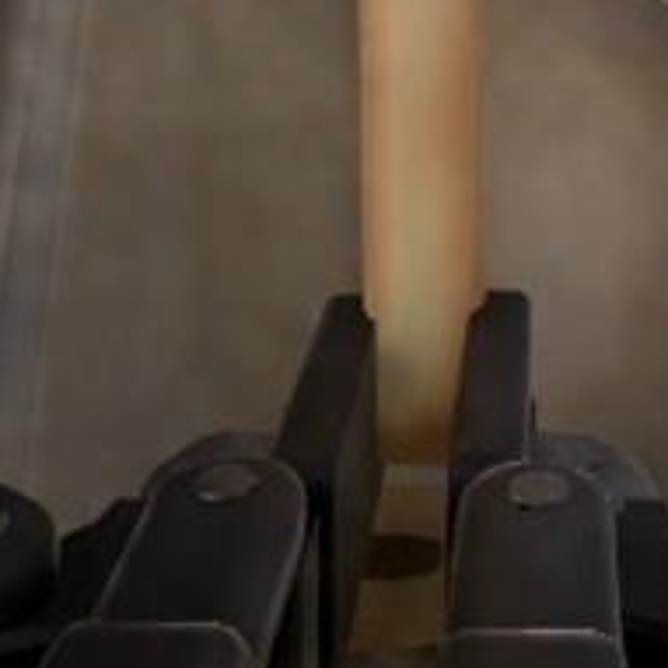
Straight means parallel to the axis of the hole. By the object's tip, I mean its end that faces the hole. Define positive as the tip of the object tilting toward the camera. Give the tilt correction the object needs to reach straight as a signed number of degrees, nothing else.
14
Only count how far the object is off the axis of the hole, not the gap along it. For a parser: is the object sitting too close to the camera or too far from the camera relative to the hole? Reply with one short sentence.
It is too far from the camera.
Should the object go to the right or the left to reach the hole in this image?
The left
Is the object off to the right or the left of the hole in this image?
The right
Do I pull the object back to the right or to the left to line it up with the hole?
left
